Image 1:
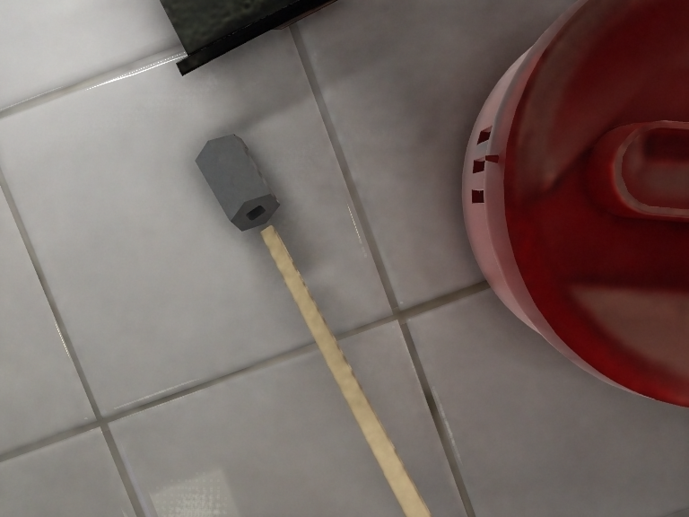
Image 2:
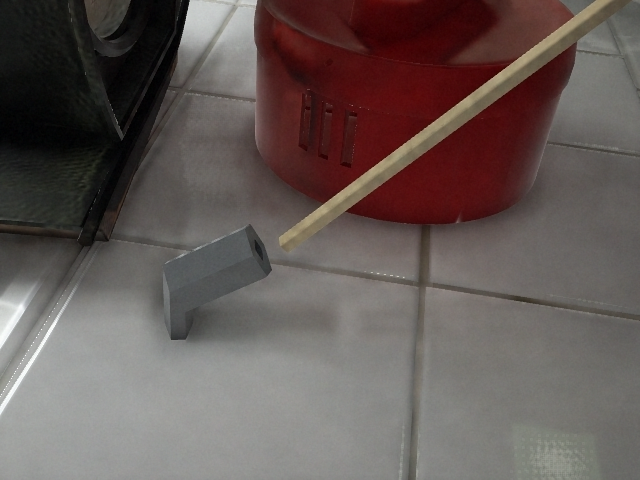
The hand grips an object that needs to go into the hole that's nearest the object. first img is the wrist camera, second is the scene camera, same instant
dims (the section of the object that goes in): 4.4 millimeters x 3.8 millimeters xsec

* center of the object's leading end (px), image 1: (268, 232)
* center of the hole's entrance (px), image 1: (255, 212)
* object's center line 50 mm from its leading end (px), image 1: (333, 354)
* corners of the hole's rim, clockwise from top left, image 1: (244, 215), (260, 204), (266, 210), (251, 221)
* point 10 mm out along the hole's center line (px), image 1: (270, 237)
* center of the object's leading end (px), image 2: (283, 245)
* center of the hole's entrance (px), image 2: (258, 249)
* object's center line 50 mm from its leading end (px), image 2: (427, 138)
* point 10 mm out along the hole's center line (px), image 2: (290, 235)
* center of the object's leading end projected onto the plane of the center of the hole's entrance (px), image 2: (261, 254)
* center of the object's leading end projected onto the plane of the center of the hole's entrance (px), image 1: (258, 215)
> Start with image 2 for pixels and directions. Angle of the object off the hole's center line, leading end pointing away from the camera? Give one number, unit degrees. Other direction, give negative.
9
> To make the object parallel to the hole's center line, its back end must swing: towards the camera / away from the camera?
away
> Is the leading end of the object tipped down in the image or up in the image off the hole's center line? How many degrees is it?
down, 12°
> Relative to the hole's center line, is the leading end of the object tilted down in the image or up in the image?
down
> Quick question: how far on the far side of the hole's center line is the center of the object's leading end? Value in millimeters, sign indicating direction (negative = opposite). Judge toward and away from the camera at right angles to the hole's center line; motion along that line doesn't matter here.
1.2
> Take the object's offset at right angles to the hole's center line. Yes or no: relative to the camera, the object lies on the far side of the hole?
Yes
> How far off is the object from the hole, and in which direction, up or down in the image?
1.6 mm down
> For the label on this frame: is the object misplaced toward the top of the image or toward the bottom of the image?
Bottom
